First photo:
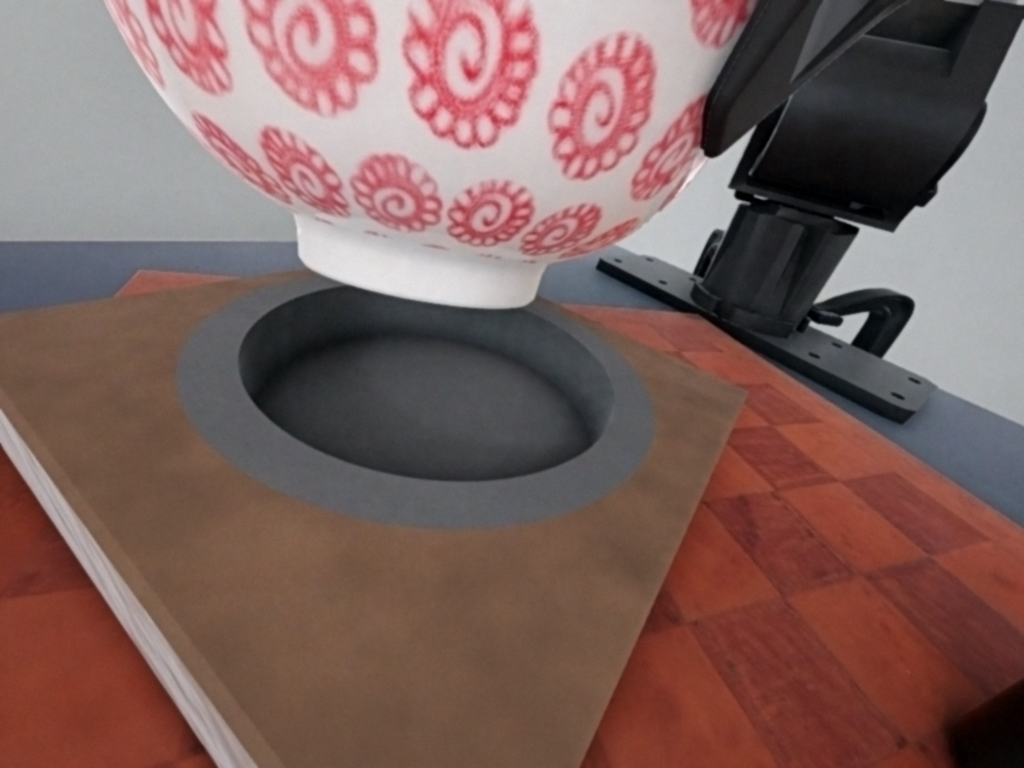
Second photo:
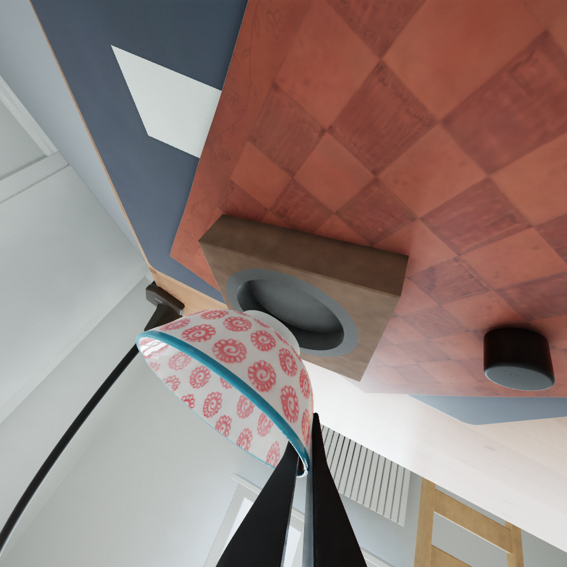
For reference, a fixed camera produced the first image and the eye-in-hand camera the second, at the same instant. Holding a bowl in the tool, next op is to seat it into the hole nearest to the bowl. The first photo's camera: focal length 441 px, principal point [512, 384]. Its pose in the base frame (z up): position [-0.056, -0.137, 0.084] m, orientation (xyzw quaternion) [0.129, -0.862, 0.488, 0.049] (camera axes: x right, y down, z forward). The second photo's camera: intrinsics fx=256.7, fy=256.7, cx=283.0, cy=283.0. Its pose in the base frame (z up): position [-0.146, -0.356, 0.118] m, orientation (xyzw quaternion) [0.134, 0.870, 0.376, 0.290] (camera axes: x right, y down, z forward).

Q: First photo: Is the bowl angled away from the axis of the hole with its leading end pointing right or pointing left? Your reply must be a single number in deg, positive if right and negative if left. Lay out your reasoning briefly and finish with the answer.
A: Leading end at [423, 277]
30 mm back along its center line: [444, 127]
If it were straight, that would be at [440, 125]
The difference has a component of 3.1 px right
At about 5.33 px/mm, that's 3.1 / 5.33 = 0.6 mm
Its rear end leans asin(0.6 / 30) = 1° that way, so its leading end points left
So: -1
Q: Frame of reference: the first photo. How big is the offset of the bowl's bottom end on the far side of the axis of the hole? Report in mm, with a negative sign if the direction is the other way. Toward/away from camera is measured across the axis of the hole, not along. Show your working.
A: The first photo: leading end at [423, 277], hole at [444, 352]
The second photo: leading end at [269, 335], hole at [287, 318]
Let g be the gap along the axis, d the offset away from the first photo's camera, and s the offset to the right in the first photo
s ≈ -6.8 mm
In the first photo it looks 15.7 mm out along the axis: 0.87 g + 0.49 d + 0.02 s = 15.7
In the second photo it looks -6.2 mm across the axis (right is positive): -0.84 d + 0.54 s = -6.2
Solving: g = 16.5 mm, d = 3.0 mm
So: 3.0
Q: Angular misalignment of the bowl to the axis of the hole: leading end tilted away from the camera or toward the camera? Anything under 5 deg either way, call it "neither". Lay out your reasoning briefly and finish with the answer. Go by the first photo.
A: If it were straight, the bowl would be seen about 70° from end-on
It's seen about 80° from end-on
Its rear end leans 80 - 70 = 10° away from the camera, so its leading end points toward the camera
So: toward
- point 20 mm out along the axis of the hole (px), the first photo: [456, 272]
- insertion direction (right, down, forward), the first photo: [-0.21, 0.83, 0.52]
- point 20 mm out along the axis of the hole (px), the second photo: [276, 342]
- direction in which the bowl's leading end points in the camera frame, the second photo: [0.50, -0.59, 0.63]
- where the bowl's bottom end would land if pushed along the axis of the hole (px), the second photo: [278, 317]
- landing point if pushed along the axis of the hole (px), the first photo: [416, 342]
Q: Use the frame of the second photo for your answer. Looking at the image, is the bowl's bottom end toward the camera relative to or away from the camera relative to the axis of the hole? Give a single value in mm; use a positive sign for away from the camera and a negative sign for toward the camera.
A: 4.2
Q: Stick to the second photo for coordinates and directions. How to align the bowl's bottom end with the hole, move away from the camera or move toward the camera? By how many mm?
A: 4.2 mm toward
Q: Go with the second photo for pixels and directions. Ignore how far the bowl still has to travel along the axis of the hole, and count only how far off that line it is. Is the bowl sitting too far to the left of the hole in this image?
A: Yes
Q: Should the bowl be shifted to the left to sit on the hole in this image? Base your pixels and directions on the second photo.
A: No
